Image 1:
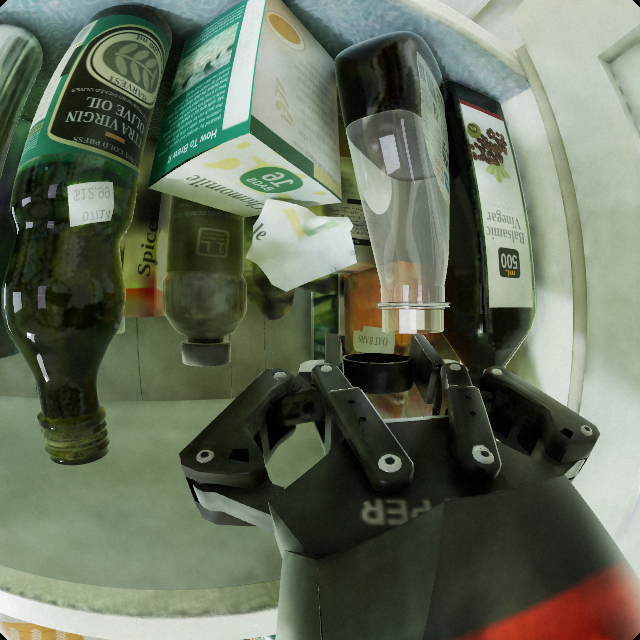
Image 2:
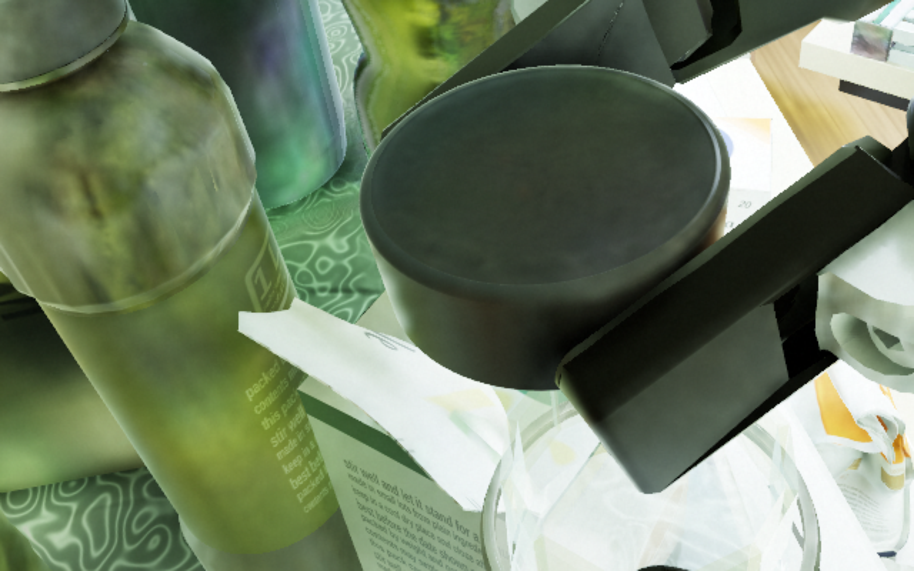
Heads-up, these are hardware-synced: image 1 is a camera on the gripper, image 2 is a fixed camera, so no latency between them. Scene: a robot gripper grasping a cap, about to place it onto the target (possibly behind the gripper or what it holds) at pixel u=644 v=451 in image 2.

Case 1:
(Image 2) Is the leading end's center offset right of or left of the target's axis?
Left
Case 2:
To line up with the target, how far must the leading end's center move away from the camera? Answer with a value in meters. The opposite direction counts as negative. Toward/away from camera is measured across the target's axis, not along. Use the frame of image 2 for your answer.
-0.0173
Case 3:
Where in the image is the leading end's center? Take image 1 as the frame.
(377, 357)
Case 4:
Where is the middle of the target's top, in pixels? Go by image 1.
(413, 331)
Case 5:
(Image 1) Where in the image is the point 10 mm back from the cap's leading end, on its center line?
(376, 375)
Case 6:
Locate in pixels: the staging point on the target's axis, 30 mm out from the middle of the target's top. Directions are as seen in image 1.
(411, 386)
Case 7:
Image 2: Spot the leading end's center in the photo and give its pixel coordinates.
(550, 266)
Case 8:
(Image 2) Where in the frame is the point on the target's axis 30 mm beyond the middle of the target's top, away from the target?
(641, 260)
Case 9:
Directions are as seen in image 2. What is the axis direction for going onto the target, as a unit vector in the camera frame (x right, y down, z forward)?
[0.14, 0.70, 0.70]
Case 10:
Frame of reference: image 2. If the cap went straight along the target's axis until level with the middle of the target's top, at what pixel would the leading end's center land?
(558, 340)
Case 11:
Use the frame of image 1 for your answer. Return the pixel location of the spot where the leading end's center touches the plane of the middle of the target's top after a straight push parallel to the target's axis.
(377, 332)
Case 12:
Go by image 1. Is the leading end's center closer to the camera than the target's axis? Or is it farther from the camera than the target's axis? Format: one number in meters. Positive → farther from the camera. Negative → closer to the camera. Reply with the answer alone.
-0.0051
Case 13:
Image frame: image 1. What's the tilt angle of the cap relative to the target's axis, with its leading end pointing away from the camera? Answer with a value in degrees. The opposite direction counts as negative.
-1
